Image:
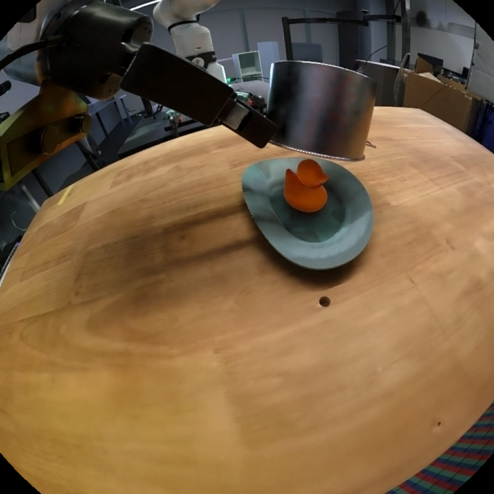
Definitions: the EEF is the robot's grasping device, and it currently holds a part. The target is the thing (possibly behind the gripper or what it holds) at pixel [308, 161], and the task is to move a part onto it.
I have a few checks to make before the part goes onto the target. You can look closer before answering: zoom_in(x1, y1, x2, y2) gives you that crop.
zoom_in(250, 90, 390, 230)
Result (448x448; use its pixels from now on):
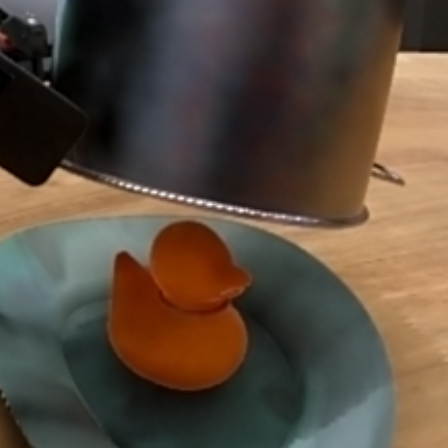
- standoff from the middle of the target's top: 13.2 mm
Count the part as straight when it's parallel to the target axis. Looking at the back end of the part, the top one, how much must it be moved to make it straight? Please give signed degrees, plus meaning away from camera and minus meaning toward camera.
-12°
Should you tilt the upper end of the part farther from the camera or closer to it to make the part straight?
closer
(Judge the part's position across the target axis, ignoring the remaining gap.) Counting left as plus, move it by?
4.0 mm
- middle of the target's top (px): (188, 228)
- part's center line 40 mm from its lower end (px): (225, 37)
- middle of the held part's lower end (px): (203, 171)
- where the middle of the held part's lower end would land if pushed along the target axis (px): (202, 211)
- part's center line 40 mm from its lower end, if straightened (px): (202, 37)
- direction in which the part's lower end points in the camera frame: [-0.06, 0.76, 0.64]
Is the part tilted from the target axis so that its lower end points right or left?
left
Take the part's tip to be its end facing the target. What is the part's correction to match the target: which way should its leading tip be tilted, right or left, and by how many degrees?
Right, 9 degrees
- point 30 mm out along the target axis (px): (188, 130)
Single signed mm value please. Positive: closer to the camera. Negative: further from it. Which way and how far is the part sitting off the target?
-11.0
